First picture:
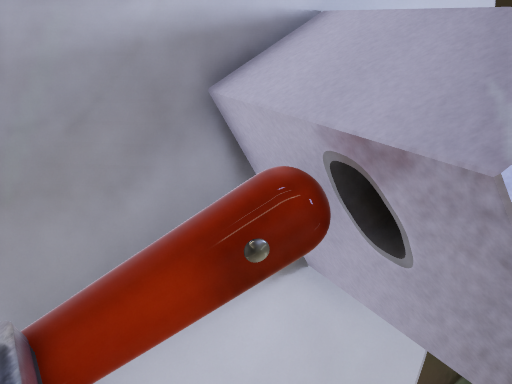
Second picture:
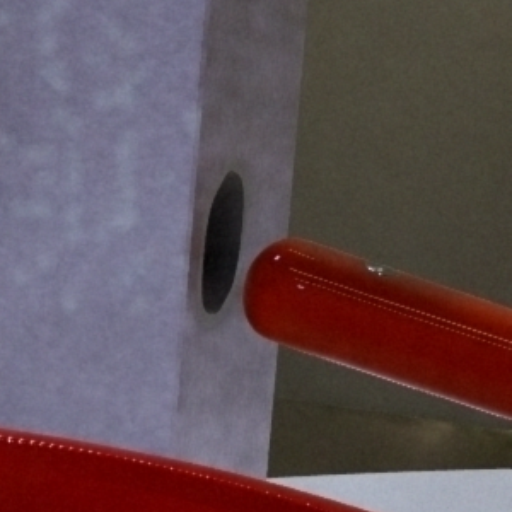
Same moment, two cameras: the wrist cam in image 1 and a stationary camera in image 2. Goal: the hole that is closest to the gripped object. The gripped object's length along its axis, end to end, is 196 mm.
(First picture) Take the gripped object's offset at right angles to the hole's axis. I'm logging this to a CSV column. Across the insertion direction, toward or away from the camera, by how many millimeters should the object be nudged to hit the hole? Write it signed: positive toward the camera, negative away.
-3
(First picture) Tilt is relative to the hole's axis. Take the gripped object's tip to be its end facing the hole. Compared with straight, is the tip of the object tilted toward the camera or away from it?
The tip is tilted 11° toward the camera.
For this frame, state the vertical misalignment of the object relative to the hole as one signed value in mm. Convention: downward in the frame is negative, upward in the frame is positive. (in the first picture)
+8 mm
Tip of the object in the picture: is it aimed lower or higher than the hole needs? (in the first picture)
lower
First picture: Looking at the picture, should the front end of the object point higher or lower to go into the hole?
higher
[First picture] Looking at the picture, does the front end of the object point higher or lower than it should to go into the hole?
lower
